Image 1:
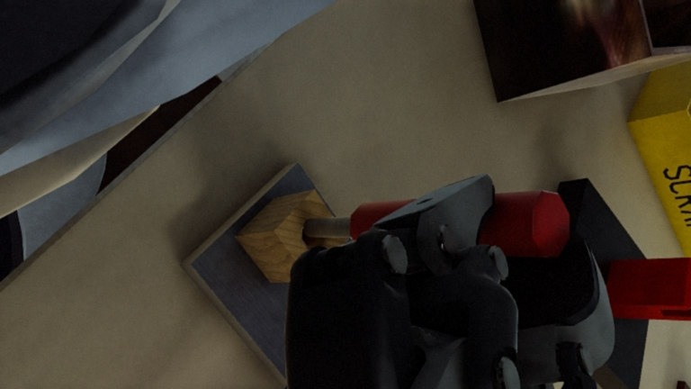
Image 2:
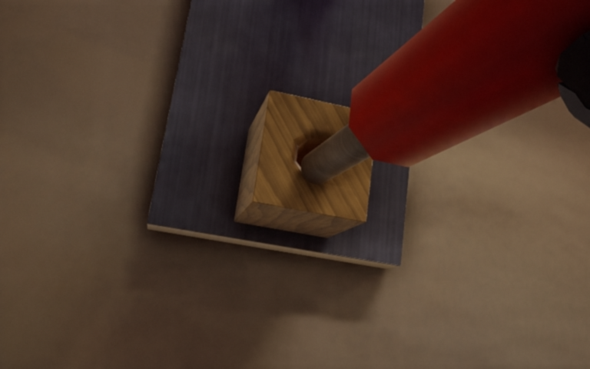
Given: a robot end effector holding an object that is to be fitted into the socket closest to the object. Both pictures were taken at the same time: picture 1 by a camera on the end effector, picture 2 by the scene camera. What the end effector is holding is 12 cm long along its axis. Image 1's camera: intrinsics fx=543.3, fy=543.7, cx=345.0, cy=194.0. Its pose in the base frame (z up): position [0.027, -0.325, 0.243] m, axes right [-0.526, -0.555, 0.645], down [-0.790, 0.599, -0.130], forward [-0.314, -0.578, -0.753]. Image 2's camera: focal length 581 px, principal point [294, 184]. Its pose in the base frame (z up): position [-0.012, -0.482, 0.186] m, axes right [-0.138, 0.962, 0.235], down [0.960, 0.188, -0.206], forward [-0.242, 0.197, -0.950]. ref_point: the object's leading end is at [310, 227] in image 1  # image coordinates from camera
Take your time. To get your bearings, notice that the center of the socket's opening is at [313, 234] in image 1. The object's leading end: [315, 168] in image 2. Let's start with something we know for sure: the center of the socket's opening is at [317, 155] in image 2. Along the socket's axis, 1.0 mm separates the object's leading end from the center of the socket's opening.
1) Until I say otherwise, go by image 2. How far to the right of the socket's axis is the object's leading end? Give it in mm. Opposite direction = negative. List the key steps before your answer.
Leading end at [315, 168], socket at [317, 155]
Gap along the axis ≈ 1.0 mm
Pushed straight in, it lands at [314, 169]
Its miss has a component of 3.4 px to the left
Scale that way ≈ 3.76 px/mm
Offset = 3.4 / 3.76 = 0.9 mm
Final answer: -0.9
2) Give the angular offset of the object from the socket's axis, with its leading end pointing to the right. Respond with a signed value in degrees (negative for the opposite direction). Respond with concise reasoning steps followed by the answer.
Leading end at [315, 168]
50 mm back along its center line: [418, 102]
If it were straight, that would be at [393, 101]
The difference has a component of 25.9 px to the right
At about 5.35 px/mm, that's 25.9 / 5.35 = 4.8 mm
Its back end leans asin(4.8 / 50) = 6° that way, so its leading end points to the left
Final answer: -6
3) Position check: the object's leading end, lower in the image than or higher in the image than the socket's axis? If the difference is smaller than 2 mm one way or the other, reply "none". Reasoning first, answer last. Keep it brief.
Leading end at [315, 168], socket at [317, 155]
Gap along the axis ≈ 1.0 mm
Pushed straight in, it lands at [314, 169]
Its miss has a component of 14.1 px toward the bottom of the picture
Scale that way ≈ 3.77 px/mm
Offset = 14.1 / 3.77 = 3.7 mm
Final answer: lower
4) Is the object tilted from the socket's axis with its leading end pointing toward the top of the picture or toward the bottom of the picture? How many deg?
0 deg
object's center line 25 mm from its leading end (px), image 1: [344, 227]
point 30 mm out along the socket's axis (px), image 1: [357, 229]
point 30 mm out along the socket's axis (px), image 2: [357, 119]
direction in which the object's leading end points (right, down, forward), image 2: [-0.33, 0.21, 0.92]
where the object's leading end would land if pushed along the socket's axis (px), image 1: [309, 227]
